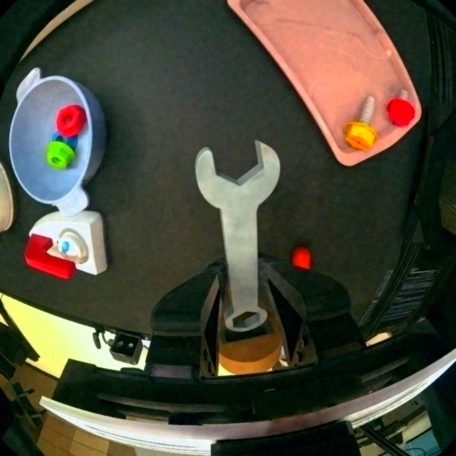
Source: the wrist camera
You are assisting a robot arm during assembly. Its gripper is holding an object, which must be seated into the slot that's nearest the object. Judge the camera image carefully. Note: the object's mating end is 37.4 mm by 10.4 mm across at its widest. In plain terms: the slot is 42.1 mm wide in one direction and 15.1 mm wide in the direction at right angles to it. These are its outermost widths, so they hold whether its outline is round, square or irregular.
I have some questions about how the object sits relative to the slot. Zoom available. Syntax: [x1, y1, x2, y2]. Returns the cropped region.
[150, 190, 380, 420]
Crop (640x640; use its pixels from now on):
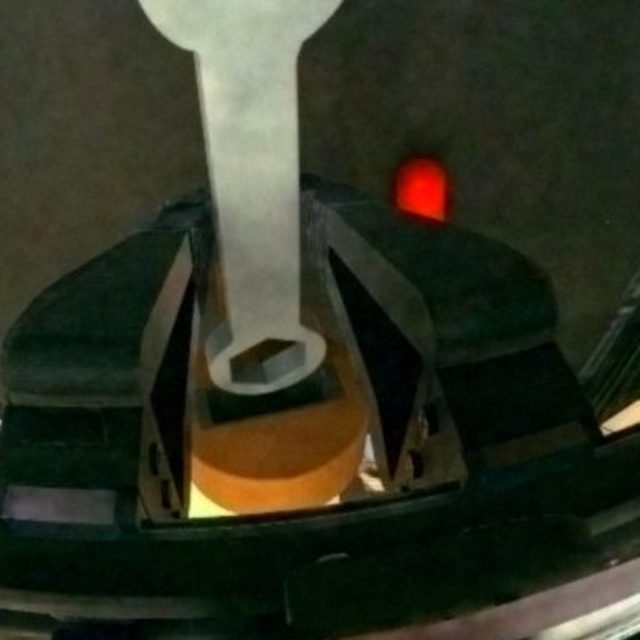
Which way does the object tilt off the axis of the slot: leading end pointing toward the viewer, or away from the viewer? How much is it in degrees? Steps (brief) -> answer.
If it were straight, the object would be seen about 39° from end-on
It's seen about 30° from end-on
Its tail end leans 39 - 30 = 9° toward the viewer, so its leading end points away from the viewer
So: 9 deg away
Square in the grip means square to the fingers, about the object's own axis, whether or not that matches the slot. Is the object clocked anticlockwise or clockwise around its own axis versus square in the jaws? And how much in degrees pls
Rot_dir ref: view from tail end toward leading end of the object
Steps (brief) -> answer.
Across its leading end, its midline runs from (247, 385) to (288, 375)
Square in the fingers, that would run from (246, 382) to (289, 377)
So it's rolled about 8° anticlockwise
So: 8 deg anticlockwise
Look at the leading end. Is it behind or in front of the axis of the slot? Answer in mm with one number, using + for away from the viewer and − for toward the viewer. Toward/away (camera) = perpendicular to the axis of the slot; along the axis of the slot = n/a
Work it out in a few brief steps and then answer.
Leading end at (268, 380), slot at (269, 395)
Gap along the axis ≈ 3.2 mm
Pushed straight in, it lands at (268, 385)
Its miss has a component of 9.8 px away from the viewer
Scale that way ≈ 2.22 px/mm
Offset = 9.8 / 2.22 = 4.4 mm
So: 4.4
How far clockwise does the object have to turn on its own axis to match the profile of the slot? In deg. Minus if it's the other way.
1
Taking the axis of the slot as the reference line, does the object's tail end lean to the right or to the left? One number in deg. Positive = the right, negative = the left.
0
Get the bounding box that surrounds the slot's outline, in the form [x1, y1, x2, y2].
[205, 366, 335, 424]
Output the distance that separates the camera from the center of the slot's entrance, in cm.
21.1 cm
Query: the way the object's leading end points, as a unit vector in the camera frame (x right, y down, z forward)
[0.10, 0.84, 0.54]
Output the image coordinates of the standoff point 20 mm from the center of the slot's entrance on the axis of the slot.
(266, 358)
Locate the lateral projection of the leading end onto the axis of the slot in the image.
(269, 390)
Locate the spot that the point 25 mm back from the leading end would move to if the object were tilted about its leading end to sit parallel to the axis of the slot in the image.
(264, 332)
